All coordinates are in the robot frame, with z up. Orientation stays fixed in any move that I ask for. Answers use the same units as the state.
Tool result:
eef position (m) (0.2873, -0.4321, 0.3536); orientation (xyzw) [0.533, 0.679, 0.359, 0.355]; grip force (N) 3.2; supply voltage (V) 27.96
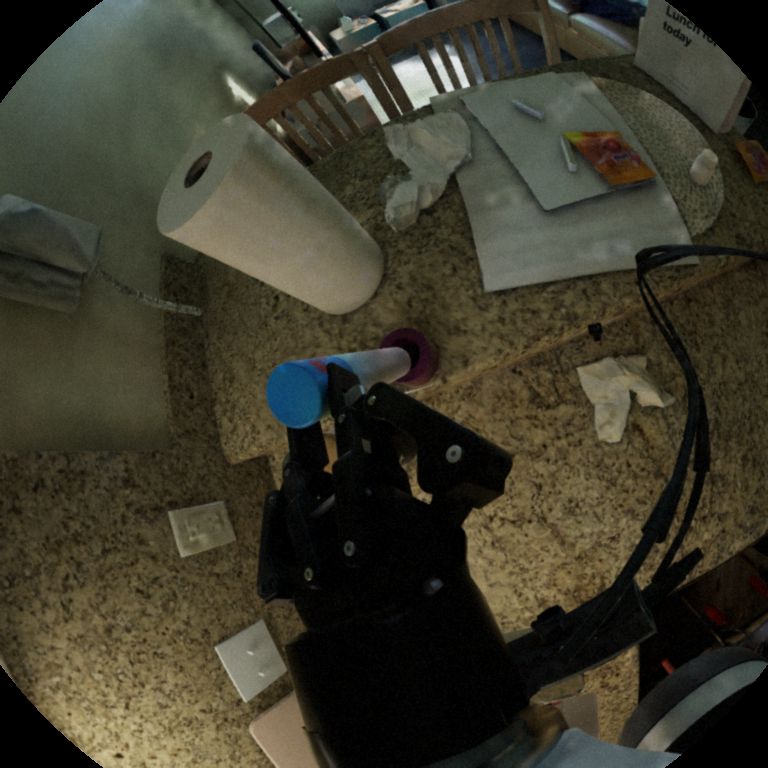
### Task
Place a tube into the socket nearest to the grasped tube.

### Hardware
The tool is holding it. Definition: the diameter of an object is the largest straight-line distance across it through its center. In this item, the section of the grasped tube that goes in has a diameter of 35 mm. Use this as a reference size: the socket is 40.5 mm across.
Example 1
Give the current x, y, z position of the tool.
(0.2873, -0.4321, 0.3536)
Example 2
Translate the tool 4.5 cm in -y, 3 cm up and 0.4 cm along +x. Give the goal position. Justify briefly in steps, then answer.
Now at (0.2873, -0.4321, 0.3536)
Move by (0.0040, -0.0450, 0.0300)
x: 0.2873 + 0.0040 = 0.2913
y: -0.4321 - 0.0450 = -0.4771
z: 0.3536 + 0.0300 = 0.3836
Answer: (0.2913, -0.4771, 0.3836)
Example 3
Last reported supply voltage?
27.96 V
